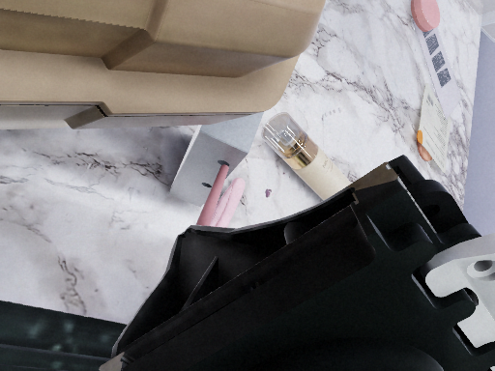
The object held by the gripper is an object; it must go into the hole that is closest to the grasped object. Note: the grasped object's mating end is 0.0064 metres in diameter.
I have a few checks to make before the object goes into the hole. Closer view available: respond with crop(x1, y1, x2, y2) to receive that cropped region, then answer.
crop(160, 140, 260, 240)
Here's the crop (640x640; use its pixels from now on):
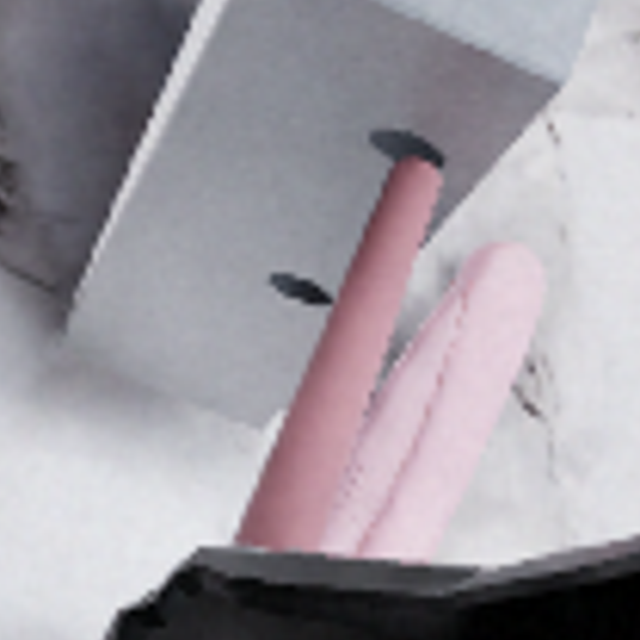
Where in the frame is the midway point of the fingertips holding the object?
(337, 596)
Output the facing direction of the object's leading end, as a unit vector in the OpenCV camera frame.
[0.21, -0.67, 0.72]
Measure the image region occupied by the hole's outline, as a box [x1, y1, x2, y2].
[369, 128, 445, 170]
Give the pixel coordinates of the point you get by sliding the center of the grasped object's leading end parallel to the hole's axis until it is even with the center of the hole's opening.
(428, 143)
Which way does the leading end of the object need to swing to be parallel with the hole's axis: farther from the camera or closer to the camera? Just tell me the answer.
closer
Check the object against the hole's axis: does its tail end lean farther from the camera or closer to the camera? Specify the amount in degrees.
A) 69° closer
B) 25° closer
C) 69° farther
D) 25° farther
B
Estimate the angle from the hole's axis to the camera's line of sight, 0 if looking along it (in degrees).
68
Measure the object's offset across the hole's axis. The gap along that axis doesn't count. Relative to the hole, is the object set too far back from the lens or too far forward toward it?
Too far forward toward the lens, 3.0 mm.
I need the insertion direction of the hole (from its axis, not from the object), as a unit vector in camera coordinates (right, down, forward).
[0.32, -0.88, 0.35]
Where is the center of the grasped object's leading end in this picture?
(417, 173)
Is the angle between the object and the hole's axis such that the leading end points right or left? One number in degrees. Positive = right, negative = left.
0
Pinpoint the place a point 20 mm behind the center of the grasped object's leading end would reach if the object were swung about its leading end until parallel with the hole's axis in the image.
(338, 378)
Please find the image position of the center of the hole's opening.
(407, 149)
